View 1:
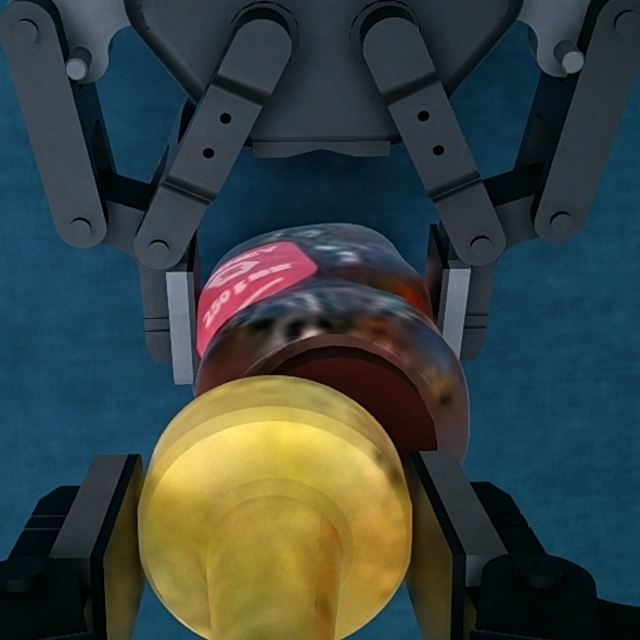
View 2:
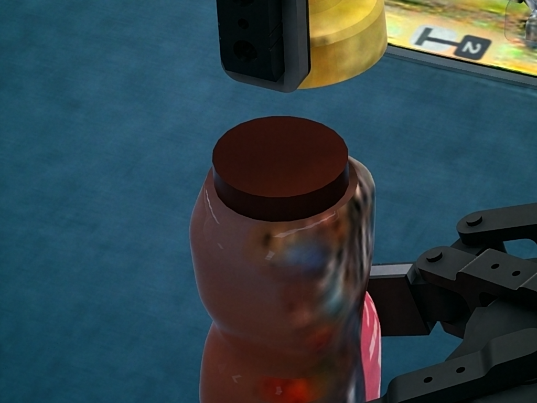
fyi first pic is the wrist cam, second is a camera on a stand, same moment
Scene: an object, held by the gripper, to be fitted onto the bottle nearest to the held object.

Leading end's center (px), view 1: [274, 494]
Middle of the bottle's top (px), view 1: [340, 451]
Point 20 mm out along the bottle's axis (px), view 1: [350, 494]
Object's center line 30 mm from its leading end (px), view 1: [275, 599]
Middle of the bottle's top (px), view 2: [279, 154]
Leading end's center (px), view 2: [308, 48]
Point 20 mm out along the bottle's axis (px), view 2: [277, 93]
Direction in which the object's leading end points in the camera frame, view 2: [0.09, 0.81, 0.59]
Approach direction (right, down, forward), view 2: [0.04, 0.78, 0.62]
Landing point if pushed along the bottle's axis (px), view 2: [310, 130]
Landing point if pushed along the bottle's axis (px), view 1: [270, 437]
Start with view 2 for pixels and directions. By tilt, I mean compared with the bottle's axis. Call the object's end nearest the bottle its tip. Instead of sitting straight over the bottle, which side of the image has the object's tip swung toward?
Right
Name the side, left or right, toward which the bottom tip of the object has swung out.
right
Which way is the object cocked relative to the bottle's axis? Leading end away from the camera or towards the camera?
Towards
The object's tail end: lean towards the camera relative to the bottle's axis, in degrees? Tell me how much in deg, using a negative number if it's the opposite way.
-3
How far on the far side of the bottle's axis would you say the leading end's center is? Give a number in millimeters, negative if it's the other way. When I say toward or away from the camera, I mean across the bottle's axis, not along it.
10.3
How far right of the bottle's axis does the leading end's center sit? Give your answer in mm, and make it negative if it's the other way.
8.6
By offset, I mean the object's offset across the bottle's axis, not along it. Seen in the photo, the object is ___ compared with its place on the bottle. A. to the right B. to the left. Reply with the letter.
A
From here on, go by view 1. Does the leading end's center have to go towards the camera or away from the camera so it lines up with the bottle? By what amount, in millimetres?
Away, 4.9 mm
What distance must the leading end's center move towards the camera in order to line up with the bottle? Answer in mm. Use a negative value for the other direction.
-4.9
